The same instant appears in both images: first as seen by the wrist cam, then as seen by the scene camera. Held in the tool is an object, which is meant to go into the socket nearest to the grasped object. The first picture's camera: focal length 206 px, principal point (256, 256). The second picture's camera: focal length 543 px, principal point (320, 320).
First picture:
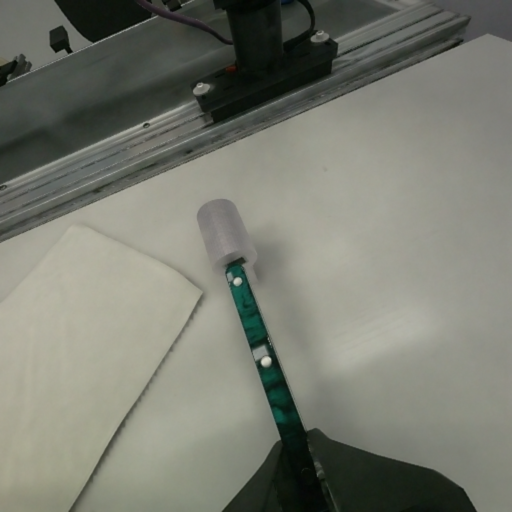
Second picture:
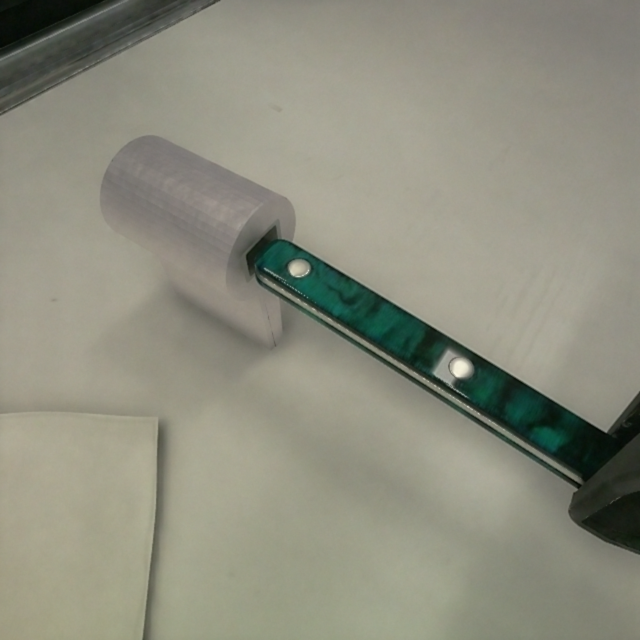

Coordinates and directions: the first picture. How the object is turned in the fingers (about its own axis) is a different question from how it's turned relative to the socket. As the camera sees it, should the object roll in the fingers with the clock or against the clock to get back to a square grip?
with the clock
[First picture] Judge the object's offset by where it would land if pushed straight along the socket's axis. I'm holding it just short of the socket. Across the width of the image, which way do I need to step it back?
To the right.
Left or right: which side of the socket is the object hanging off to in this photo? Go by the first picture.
left
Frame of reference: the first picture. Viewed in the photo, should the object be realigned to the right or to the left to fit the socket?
Right
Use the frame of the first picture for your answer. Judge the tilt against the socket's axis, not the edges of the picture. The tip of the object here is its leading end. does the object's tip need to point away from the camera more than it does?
yes
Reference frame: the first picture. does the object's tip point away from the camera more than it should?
no
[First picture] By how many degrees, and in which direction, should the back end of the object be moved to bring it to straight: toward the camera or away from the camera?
5°, toward the camera
